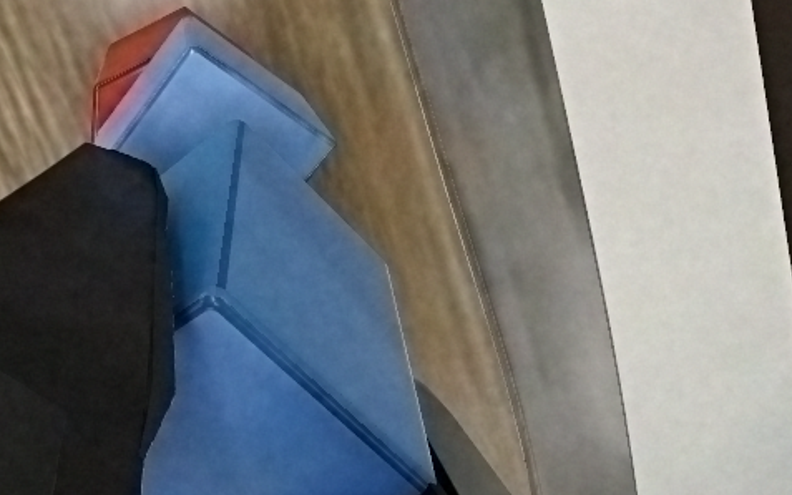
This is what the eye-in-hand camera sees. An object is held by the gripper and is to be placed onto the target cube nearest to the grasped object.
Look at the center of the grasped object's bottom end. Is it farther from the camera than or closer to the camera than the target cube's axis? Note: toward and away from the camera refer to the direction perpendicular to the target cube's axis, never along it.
farther

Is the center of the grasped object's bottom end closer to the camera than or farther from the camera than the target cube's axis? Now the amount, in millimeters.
farther, 5.8 mm

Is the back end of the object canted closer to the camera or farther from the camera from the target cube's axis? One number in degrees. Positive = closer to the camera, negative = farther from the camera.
-7

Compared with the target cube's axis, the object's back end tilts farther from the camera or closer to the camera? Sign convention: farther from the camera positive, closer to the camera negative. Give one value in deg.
7

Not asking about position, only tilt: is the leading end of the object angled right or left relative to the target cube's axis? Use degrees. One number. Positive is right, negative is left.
12

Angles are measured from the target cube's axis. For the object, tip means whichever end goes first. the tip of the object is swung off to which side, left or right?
right

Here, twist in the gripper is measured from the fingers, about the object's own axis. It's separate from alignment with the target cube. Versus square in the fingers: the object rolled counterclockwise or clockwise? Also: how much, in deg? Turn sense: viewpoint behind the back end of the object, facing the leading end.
clockwise, 8°

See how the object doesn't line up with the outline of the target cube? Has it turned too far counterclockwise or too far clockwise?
clockwise

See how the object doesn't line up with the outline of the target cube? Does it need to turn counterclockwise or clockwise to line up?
counterclockwise

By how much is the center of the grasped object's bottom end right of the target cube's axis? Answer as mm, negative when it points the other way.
0.7

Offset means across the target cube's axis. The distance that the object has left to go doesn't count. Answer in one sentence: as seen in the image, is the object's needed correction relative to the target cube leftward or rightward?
Its needed correction is leftward.

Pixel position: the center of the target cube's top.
[208, 170]

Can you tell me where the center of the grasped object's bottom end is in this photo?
[230, 255]

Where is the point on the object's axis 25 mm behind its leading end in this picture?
[211, 428]

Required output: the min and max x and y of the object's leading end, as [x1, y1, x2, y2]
[75, 113, 394, 372]

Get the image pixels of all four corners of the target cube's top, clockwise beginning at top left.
[192, 38], [341, 145], [223, 289], [75, 196]

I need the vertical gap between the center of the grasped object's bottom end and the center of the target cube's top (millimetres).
15.5 mm

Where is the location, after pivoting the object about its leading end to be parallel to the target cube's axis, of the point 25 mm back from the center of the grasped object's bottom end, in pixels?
[260, 396]

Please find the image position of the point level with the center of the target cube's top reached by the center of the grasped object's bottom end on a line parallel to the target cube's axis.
[219, 203]
